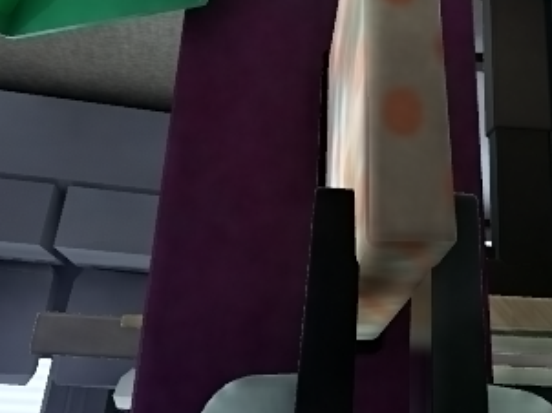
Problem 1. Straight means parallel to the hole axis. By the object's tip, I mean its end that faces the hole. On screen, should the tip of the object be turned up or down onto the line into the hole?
up

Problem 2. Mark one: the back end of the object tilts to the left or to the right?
right

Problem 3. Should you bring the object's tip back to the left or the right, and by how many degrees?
The right, 2°

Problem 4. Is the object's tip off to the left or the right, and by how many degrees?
The left, 2°
